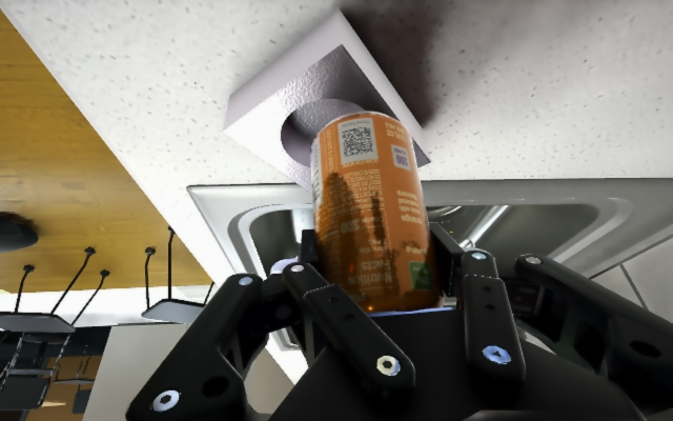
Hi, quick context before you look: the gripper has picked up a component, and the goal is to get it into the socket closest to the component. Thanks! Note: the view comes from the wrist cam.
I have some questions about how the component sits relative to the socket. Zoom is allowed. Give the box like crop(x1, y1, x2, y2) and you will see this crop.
crop(170, 0, 540, 370)
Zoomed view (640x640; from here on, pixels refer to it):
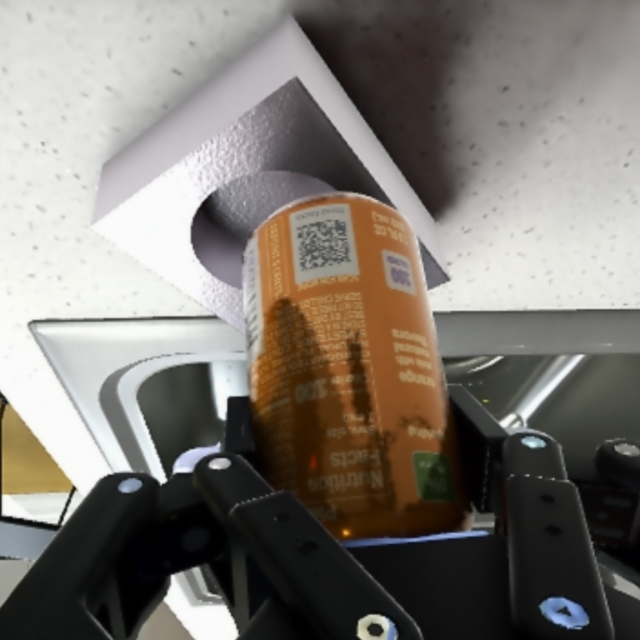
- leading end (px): (326, 237)
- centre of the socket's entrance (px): (274, 240)
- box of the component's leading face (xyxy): [256, 189, 397, 276]
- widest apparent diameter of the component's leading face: 142 px
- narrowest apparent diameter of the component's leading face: 85 px
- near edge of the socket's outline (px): (265, 171)
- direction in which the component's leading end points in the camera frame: [-0.07, -0.91, 0.40]
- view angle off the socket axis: 44.8°
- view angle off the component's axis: 54.4°
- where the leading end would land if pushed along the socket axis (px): (323, 210)
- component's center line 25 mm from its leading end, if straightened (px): (333, 295)
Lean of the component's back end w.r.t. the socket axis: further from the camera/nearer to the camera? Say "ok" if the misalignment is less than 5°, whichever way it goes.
further
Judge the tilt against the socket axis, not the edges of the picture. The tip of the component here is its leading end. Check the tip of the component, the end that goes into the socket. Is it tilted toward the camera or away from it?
Toward the camera
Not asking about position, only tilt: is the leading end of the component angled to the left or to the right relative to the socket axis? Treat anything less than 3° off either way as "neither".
neither
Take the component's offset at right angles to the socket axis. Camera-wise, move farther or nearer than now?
Farther
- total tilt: 9.4°
